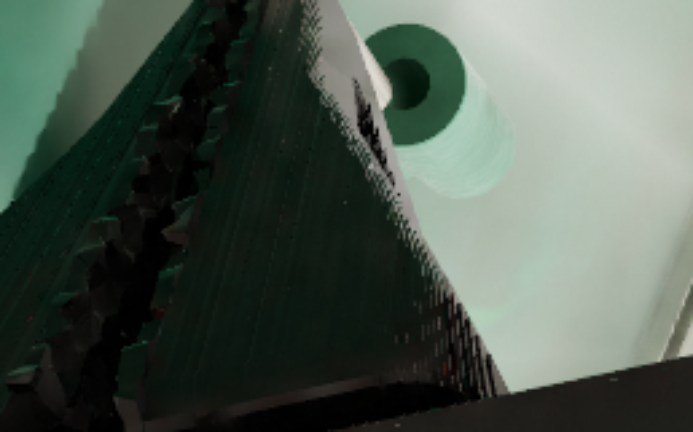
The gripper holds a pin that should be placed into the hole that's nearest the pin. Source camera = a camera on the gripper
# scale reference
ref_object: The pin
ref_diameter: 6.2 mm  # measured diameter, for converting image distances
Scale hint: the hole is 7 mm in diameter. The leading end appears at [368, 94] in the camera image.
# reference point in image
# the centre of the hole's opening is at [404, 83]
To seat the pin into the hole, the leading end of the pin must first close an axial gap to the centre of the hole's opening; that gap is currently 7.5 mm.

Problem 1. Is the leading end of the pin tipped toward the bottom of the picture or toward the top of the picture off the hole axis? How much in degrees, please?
Hard to tell from this view: somewhere between 4° up and 37° down. A closer look or another angle would help.
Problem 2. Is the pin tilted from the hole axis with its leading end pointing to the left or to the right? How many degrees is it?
Unclear from this view: probably between 6° left and 35° right. I'd look again from closer, or from another side.
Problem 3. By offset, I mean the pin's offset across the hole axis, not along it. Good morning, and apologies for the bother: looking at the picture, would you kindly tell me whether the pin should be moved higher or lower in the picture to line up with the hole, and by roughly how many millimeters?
Higher, by 2.9 mm
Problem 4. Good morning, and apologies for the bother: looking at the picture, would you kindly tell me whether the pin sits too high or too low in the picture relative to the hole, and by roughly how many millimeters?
Too low, by 2.9 mm
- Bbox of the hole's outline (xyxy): [378, 57, 429, 110]
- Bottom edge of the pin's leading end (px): [367, 118]
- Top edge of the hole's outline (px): [403, 57]
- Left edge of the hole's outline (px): [377, 85]
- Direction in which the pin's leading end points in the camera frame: [0.22, 0.41, 0.88]
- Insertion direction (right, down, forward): [0.23, 0.31, 0.92]
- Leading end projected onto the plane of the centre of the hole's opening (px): [382, 107]
